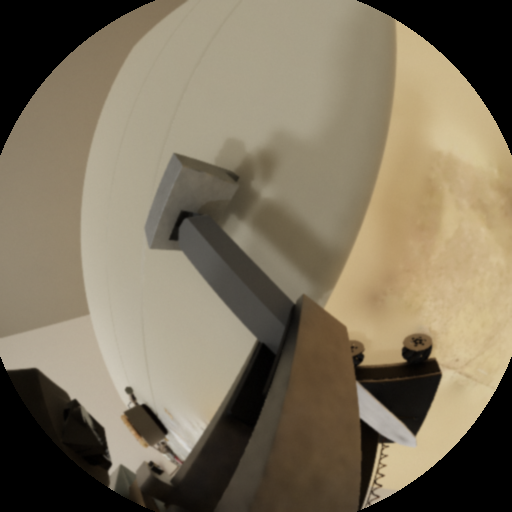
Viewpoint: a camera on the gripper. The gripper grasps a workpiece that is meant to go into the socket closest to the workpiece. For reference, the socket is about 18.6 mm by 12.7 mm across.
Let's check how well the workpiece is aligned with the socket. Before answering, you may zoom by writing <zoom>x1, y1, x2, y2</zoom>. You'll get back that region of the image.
<zoom>110, 170, 320, 380</zoom>
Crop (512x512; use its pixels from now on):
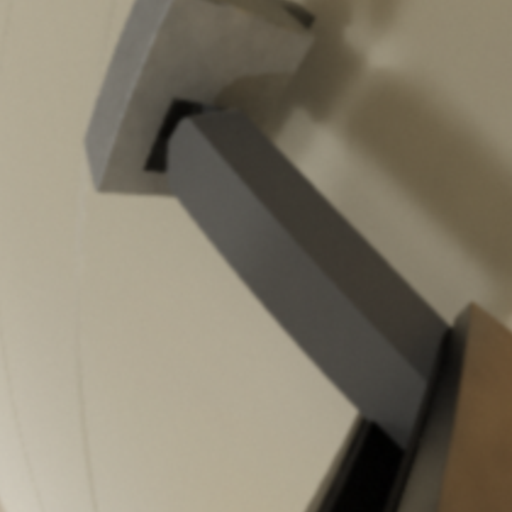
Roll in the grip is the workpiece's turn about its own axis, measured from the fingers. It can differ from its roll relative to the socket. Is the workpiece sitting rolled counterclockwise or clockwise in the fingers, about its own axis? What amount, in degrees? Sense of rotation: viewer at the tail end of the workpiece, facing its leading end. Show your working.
Across its leading end, its midline runs from (167, 142) to (216, 132)
Square in the fingers, that would run from (169, 137) to (214, 136)
So it's rolled about 11° counterclockwise
=> Counterclockwise, 11°
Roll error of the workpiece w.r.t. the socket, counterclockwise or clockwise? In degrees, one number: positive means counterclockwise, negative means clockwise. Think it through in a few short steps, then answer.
Across its leading end, its midline runs from (167, 142) to (216, 132)
Matched to the socket, that would run from (169, 137) to (214, 136)
So it's rolled about 11° counterclockwise
=> 11
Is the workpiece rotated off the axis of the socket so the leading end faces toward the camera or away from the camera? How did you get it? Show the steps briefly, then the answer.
If it were straight, the workpiece would be seen about 42° from end-on
It's seen about 52° from end-on
Its tail end leans 52 - 42 = 10° away from the camera, so its leading end points toward the camera
=> Toward
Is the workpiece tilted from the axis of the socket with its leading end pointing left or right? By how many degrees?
Left, 10°
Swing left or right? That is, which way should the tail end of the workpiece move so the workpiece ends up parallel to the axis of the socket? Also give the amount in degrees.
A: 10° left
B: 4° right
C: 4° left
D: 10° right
A
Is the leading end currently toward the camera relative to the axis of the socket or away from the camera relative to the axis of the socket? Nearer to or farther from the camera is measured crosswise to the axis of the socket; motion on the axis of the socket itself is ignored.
Toward
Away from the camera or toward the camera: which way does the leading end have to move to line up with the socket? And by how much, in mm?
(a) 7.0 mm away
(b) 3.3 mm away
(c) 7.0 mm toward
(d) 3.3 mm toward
b
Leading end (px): (193, 137)
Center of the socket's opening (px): (183, 139)
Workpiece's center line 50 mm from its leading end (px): (362, 327)
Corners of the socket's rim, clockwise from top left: (173, 98), (225, 108), (192, 175), (143, 170)
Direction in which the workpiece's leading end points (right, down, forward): [-0.68, -0.67, 0.30]
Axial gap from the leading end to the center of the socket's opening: 4.4 mm
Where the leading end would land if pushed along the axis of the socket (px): (186, 124)
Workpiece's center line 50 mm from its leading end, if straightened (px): (312, 349)
